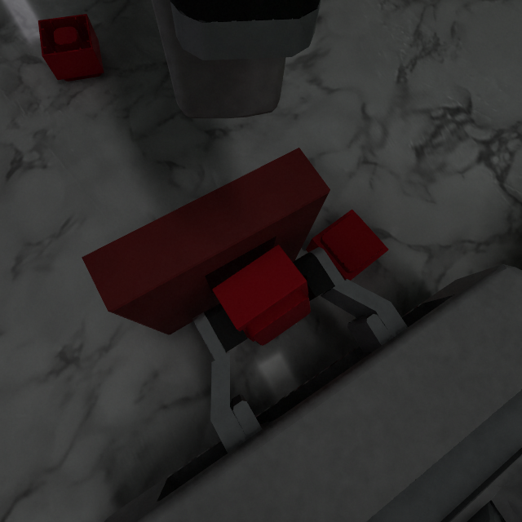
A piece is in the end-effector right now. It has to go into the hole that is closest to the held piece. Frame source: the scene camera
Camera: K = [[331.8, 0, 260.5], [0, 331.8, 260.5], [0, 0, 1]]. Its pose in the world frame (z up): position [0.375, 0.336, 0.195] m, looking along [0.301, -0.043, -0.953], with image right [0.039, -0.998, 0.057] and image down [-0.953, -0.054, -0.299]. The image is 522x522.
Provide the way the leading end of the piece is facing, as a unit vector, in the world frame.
[0.81, 0.56, -0.19]

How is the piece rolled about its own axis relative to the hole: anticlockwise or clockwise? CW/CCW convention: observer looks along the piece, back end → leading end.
Anticlockwise

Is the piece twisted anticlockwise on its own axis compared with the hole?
Yes

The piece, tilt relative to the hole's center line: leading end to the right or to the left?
Left

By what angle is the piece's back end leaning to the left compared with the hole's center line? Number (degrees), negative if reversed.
-3

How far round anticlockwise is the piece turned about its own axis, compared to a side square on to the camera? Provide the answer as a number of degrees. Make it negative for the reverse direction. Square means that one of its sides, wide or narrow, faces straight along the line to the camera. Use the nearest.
-1

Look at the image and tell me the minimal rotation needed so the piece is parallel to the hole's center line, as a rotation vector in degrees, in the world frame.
[6, -9, -1]

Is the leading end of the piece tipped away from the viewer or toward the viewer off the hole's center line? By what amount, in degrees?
11 deg away

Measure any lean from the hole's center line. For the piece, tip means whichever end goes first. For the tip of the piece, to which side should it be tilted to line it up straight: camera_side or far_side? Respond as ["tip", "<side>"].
["tip", "camera_side"]

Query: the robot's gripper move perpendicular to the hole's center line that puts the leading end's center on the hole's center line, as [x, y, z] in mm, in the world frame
[-0.9, 1.4, 1.1]

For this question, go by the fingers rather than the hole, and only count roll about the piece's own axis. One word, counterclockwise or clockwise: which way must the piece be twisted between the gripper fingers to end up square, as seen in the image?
clockwise

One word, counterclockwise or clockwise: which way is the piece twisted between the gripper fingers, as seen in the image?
counterclockwise
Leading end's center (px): [253, 279]
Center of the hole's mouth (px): [241, 266]
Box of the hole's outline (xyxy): [204, 235, 276, 293]
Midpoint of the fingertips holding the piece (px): [255, 281]
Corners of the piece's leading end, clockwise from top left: [211, 289], [278, 243], [286, 271], [232, 308]
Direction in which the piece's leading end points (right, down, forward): [-0.54, -0.74, 0.40]
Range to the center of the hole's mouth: 14.5 cm
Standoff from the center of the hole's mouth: 7.0 mm
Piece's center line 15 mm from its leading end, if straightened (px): [271, 308]
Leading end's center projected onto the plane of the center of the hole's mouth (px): [244, 265]
